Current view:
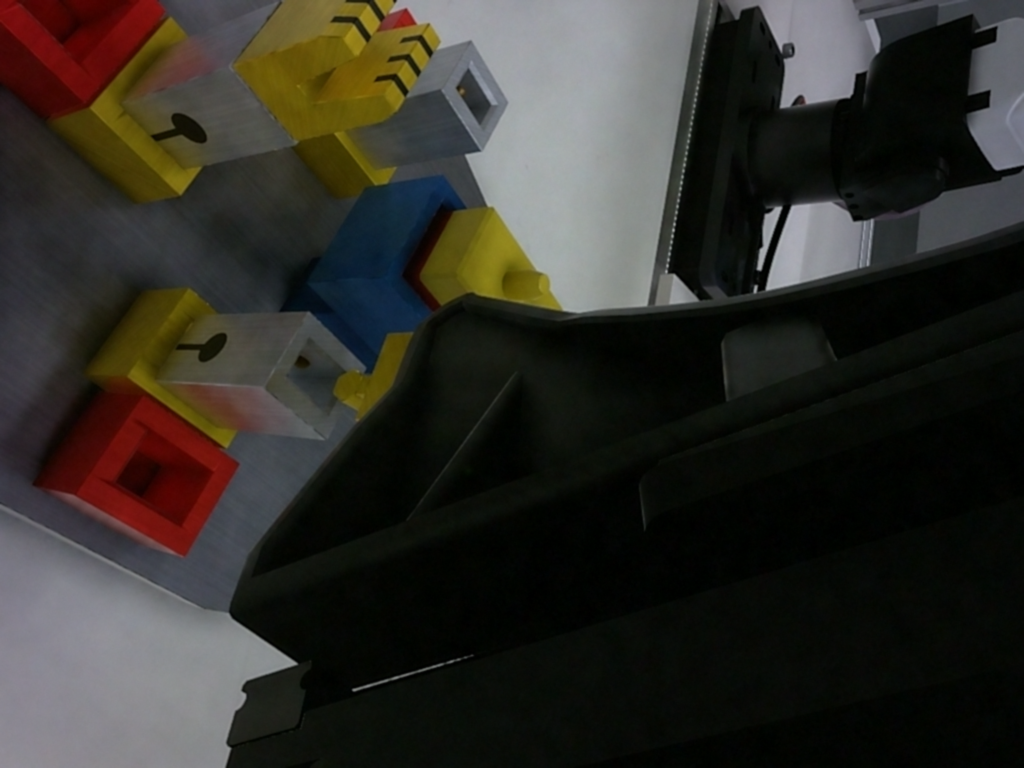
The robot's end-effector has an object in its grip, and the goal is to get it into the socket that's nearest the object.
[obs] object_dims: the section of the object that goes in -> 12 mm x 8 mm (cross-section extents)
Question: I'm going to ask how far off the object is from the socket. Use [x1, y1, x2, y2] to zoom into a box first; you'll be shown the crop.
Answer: [260, 310, 450, 500]
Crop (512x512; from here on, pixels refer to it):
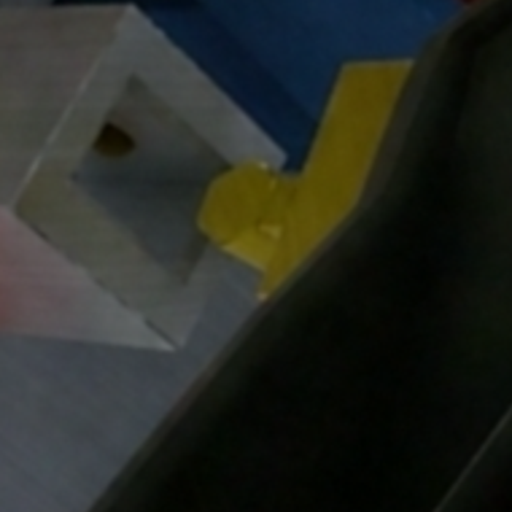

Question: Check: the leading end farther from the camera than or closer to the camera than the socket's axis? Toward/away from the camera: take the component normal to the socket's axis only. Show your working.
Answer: Leading end at x=255, y=229, socket at x=158, y=180
Gap along the axis ≈ 3.3 mm
Pushed straight in, it lands at x=229, y=227
Its miss has a component of 74.1 px farther from the camera
Scale that way ≈ 8.97 px/mm
Offset = 74.1 / 8.97 = 8.3 mm
Answer: Farther

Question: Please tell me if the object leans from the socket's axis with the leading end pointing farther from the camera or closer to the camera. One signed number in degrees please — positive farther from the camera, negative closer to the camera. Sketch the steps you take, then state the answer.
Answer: If it were straight, the object would be seen about 42° from end-on
It's seen about 36° from end-on
Its tail end leans 42 - 36 = 6° closer to the camera, so its leading end points farther from the camera
Answer: 6

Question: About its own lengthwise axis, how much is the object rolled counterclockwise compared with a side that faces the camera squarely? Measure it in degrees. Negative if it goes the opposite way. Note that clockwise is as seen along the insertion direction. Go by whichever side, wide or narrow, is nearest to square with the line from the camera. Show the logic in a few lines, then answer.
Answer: Across its leading end, its midline runs from x=244, y=257 to x=266, y=200
Square to the camera, that would run from x=254, y=260 to x=256, y=198
So it's rolled about 22° clockwise
Answer: -22

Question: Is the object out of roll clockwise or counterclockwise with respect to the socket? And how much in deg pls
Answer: Counterclockwise, 11°

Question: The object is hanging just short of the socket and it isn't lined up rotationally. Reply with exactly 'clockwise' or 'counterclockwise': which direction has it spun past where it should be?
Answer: counterclockwise

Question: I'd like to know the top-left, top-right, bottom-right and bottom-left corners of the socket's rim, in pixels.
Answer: x=132, y=79, x=238, y=179, x=183, y=278, x=71, y=181

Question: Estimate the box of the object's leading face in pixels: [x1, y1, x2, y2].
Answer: [191, 171, 316, 284]

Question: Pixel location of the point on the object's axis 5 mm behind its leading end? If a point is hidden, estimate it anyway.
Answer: x=290, y=230

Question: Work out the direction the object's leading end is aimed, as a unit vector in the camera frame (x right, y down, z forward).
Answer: [-0.73, -0.01, 0.68]

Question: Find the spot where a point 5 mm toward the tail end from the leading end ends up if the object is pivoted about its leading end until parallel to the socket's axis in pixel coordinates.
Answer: x=295, y=231
